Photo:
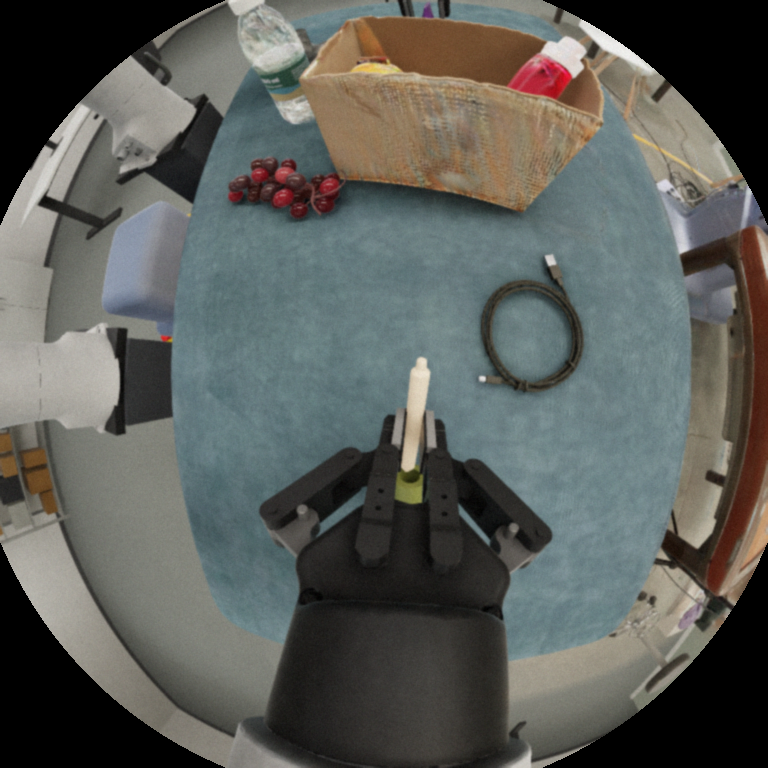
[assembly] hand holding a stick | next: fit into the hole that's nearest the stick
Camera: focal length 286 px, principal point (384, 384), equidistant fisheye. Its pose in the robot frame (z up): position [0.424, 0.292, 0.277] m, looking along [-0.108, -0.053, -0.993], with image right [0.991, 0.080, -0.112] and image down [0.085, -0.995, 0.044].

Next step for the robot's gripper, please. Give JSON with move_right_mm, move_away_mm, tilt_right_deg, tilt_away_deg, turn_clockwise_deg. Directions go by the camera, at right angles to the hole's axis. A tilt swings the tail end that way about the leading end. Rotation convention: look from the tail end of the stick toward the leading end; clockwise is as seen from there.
{"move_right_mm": 2.8, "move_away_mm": -3.7, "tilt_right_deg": -4, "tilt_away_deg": 7, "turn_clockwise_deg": 0}
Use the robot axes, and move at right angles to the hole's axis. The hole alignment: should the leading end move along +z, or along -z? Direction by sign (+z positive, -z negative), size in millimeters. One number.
3.3
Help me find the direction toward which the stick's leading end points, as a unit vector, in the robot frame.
[-0.03, -0.83, -0.55]
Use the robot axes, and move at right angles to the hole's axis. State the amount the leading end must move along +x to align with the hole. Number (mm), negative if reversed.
3.0
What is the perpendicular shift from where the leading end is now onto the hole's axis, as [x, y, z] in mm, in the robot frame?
[3.0, -1.5, 3.3]
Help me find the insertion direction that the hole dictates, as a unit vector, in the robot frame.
[0.05, -0.89, -0.45]
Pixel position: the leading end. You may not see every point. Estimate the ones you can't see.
(406, 470)
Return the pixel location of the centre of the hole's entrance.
(410, 475)
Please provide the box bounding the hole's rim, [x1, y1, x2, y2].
[400, 468, 420, 483]
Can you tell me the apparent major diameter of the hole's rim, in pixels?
20 px
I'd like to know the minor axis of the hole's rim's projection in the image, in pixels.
15 px
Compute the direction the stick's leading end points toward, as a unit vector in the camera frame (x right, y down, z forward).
[-0.03, 0.80, 0.60]
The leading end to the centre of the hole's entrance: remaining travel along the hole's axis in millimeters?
2.1 mm
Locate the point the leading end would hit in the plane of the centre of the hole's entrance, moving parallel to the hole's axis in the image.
(406, 472)
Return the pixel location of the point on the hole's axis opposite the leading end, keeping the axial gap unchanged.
(410, 473)
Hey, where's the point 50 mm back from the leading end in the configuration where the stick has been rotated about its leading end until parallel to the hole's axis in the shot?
(407, 418)
